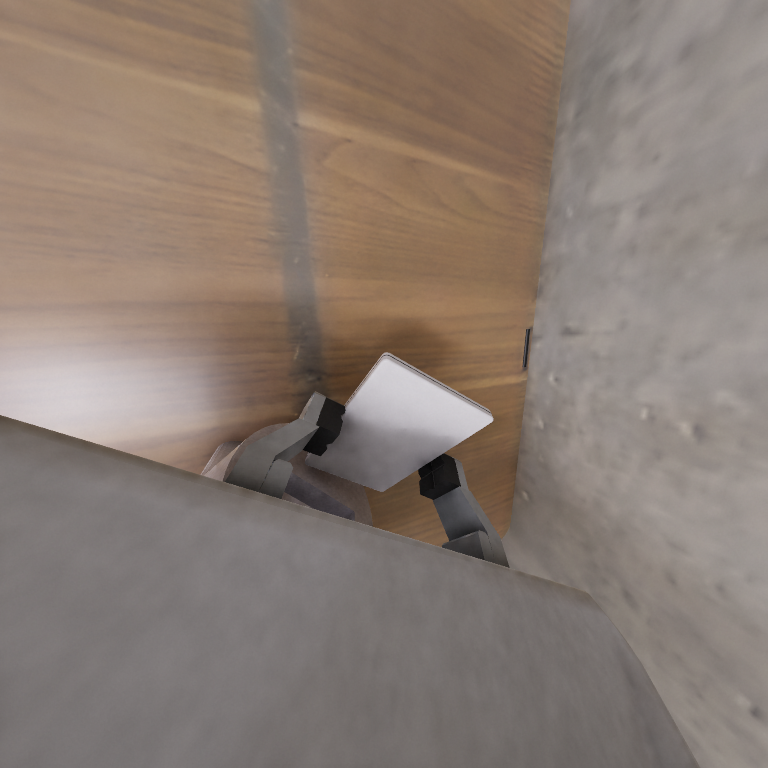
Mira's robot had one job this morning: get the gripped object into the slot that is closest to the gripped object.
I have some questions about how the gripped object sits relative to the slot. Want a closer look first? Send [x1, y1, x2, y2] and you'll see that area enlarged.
[210, 330, 540, 660]
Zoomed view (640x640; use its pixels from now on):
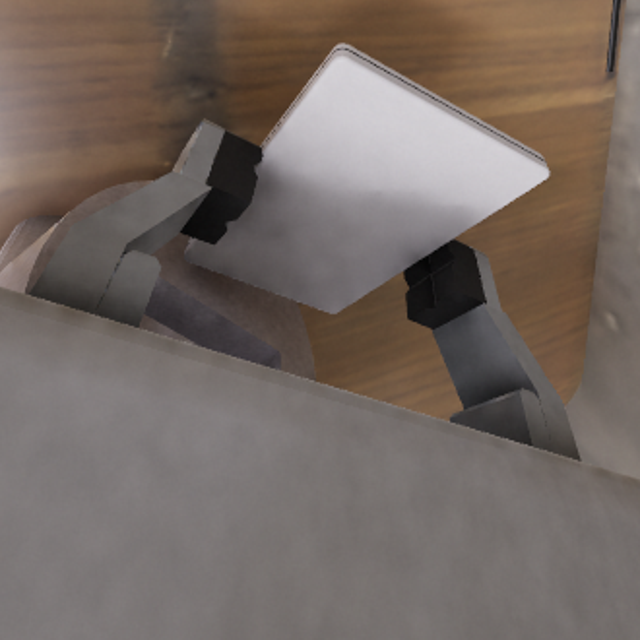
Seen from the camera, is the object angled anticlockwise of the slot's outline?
Yes
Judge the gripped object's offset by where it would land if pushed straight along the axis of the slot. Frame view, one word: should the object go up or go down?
down
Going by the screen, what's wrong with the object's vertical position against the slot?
It's high
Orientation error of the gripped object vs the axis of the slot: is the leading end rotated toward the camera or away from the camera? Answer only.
away
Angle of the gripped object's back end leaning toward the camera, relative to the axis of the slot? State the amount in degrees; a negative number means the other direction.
20
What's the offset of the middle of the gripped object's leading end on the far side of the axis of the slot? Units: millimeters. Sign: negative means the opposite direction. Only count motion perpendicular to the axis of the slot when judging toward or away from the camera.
18
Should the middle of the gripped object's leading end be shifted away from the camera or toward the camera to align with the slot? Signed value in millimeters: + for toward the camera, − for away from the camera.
18
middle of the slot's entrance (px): (206, 326)
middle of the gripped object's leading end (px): (261, 281)
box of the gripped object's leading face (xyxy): [180, 242, 331, 316]
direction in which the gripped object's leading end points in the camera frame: [-0.57, 0.63, 0.53]
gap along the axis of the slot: 9 mm
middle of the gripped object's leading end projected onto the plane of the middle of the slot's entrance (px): (240, 295)
